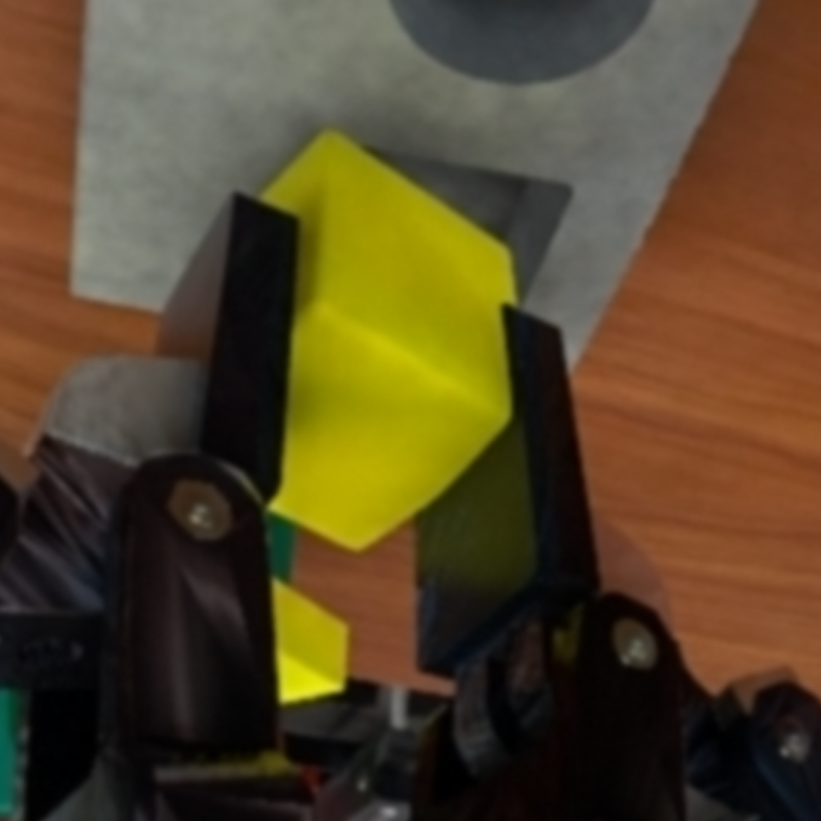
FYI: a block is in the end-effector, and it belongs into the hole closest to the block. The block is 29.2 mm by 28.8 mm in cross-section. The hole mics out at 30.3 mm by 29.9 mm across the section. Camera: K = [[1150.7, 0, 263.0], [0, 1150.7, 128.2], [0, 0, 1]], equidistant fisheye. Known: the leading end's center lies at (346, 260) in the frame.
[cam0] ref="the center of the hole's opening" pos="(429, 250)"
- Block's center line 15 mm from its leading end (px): (342, 346)
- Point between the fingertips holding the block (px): (363, 311)
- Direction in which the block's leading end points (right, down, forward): [0.08, -0.55, 0.83]
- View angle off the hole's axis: 45°
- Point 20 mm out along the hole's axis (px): (429, 371)
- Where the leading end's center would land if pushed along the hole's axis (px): (348, 223)
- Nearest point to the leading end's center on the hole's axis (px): (429, 287)
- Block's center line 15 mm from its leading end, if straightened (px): (338, 355)

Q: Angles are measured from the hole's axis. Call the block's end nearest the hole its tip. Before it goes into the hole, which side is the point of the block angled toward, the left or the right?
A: It's angled toward the left.

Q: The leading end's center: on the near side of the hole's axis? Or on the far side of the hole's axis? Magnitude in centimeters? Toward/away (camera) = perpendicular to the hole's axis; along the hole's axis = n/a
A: 0.44 cm to the near side

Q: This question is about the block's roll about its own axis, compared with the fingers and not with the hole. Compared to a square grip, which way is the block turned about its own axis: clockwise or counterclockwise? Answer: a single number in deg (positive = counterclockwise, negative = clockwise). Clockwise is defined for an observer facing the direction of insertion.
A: -10

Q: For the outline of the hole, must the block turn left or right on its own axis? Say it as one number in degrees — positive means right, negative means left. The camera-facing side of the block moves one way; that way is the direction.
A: -27

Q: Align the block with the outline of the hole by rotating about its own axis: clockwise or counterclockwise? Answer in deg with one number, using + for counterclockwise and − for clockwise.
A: 27

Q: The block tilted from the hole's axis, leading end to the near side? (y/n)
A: No

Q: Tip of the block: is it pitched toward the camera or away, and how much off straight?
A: Away, 6°
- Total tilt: 6°
